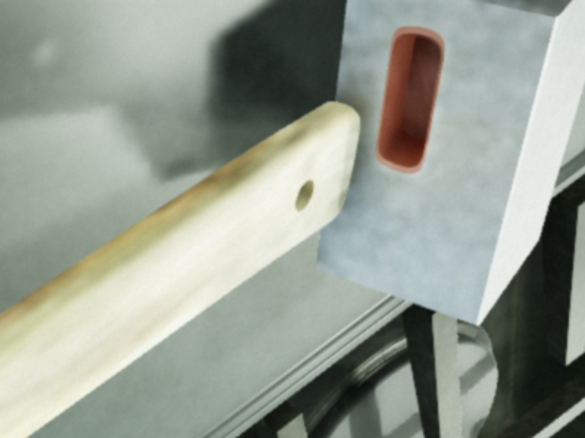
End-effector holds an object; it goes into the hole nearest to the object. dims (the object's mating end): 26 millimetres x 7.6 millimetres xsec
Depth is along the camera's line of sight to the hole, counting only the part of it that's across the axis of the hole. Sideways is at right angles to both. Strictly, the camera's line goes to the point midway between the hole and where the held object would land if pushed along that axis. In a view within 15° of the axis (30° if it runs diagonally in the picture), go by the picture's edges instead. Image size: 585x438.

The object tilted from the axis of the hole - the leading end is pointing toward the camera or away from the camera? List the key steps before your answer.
Leading end at (341, 154)
50 mm back along its center line: (203, 254)
If it were straight, that would be at (213, 290)
The difference has a component of 17.4 px toward the camera
At about 3.87 px/mm, that's 17.4 / 3.87 = 4.5 mm
Its rear end leans asin(4.5 / 50) = 5° that way, so its leading end points away from the camera
Answer: away

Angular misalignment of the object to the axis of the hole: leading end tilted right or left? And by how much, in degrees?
6° right

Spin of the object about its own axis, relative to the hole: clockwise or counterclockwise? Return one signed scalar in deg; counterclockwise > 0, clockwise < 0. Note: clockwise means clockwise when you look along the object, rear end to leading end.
-1

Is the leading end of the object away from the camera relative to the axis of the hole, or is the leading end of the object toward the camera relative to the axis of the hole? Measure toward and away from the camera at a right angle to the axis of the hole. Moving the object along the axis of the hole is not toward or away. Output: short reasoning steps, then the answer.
Leading end at (341, 154), hole at (408, 102)
Gap along the axis ≈ 2.0 mm
Pushed straight in, it lands at (345, 150)
Its miss has a component of 77.2 px away from the camera
Scale that way ≈ 4.37 px/mm
Offset = 77.2 / 4.37 = 17.7 mm
Answer: away

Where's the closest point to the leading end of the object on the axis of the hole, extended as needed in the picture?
(404, 107)
